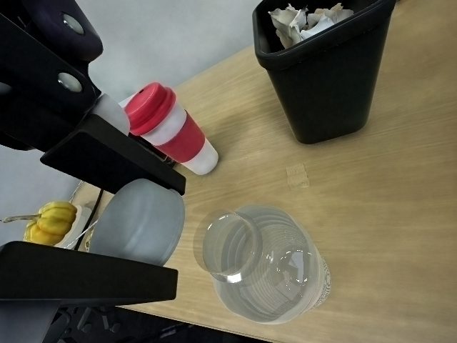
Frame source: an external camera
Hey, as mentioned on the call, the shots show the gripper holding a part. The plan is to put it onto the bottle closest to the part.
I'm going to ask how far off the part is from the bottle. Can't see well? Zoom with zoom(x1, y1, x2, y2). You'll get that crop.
zoom(90, 133, 300, 343)
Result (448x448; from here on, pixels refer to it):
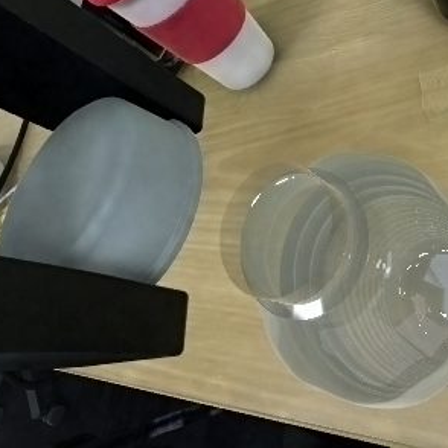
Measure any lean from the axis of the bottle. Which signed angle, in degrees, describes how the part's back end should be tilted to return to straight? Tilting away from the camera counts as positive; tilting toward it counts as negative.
-3.6°
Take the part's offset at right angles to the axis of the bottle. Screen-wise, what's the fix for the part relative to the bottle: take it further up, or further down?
Take it further up on the screen.
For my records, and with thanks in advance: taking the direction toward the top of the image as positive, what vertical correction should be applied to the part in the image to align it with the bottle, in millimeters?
+4.8 mm
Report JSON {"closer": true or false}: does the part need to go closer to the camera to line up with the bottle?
{"closer": true}
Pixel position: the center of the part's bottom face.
(134, 205)
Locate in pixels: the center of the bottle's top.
(290, 232)
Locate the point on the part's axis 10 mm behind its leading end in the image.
(75, 186)
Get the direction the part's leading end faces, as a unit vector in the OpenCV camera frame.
[0.53, 0.49, 0.69]
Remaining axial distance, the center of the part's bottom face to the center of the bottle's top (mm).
31.0 mm
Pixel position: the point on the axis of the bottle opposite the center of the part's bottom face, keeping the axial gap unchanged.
(188, 188)
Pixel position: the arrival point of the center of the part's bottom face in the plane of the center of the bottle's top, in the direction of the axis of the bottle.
(246, 242)
